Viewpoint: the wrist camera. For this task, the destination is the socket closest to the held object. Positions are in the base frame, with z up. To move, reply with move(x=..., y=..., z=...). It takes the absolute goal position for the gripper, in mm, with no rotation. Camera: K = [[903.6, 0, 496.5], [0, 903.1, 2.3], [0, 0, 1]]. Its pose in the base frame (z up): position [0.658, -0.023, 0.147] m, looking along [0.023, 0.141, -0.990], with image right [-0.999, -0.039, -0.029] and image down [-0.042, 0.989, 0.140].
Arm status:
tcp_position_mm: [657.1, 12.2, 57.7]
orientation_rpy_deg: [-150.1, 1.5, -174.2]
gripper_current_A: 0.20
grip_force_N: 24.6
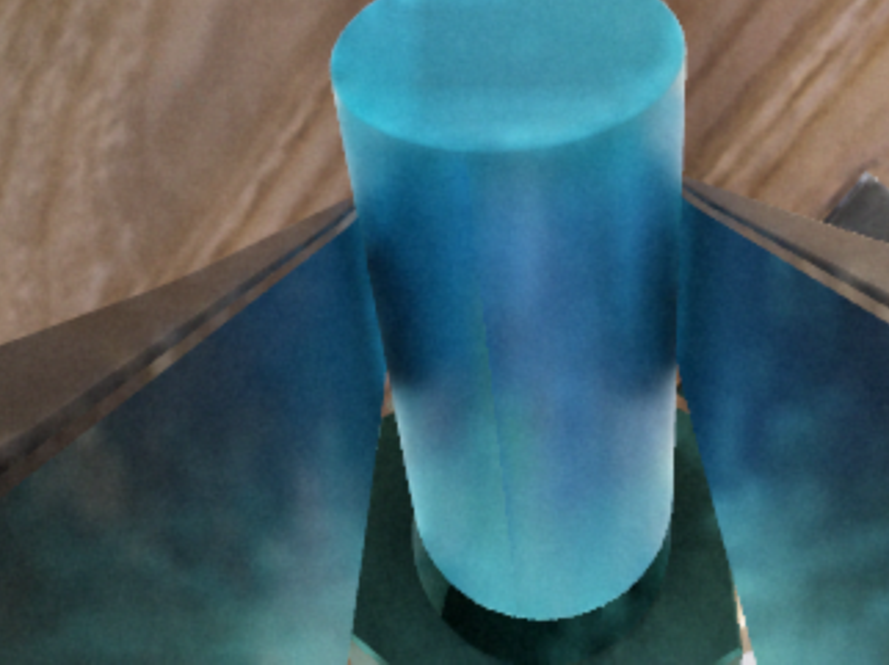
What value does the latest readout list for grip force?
24.6 N
